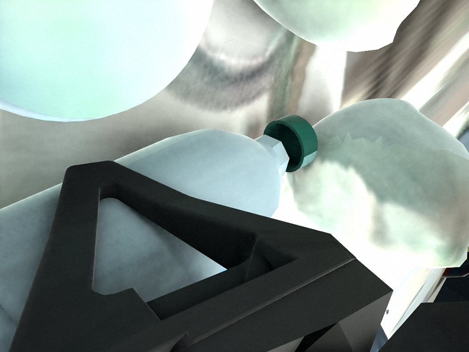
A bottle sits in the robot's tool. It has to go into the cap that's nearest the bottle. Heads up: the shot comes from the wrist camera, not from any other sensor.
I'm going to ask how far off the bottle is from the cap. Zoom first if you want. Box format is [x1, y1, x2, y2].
[140, 80, 330, 270]
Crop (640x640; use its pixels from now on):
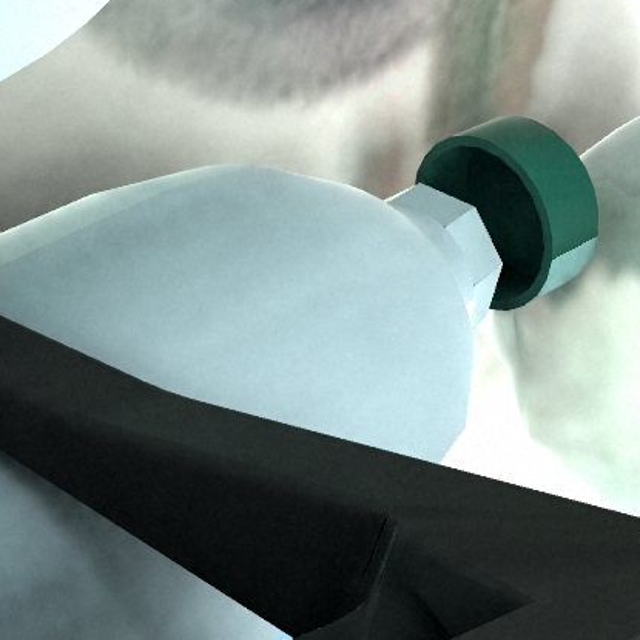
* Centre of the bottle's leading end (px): (429, 259)
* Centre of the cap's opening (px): (479, 224)
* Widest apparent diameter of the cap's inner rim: 163 px
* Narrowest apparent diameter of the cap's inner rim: 111 px
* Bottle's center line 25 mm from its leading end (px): (360, 309)
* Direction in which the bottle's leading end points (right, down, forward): [0.53, -0.37, 0.76]
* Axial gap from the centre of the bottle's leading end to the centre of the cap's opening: 1.2 cm
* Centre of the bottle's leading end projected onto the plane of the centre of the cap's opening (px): (473, 238)
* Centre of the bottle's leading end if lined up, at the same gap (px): (434, 246)
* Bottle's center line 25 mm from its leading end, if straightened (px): (328, 309)
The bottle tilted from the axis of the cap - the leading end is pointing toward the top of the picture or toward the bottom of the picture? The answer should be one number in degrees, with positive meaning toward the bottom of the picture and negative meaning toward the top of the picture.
-5
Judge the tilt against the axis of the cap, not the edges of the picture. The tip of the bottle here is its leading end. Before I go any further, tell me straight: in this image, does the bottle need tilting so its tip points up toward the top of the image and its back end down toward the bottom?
No
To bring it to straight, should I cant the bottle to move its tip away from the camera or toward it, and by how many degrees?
Tip toward the camera, 16°
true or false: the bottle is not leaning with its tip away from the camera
false
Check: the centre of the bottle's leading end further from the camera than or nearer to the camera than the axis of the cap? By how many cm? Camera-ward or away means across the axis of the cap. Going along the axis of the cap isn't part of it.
0.3 cm further
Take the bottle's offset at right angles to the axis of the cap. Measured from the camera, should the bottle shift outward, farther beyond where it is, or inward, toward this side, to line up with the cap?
Inward
